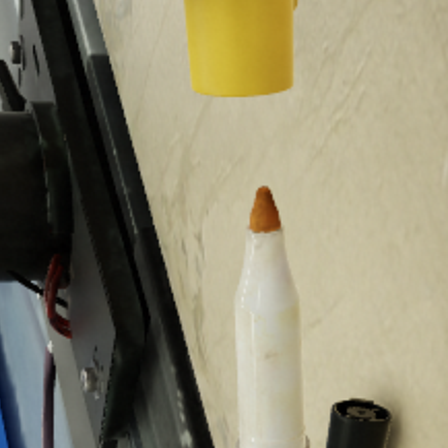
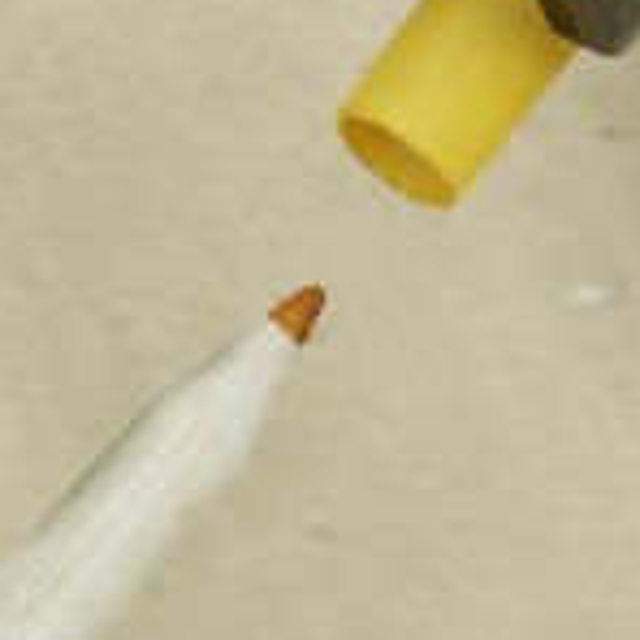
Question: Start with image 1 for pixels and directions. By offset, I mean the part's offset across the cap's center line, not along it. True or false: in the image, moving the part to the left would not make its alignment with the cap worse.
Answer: True
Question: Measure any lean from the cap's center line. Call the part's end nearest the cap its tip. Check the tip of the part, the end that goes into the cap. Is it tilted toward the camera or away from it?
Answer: Toward the camera
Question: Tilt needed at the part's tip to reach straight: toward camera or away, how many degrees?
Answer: Away, 4°
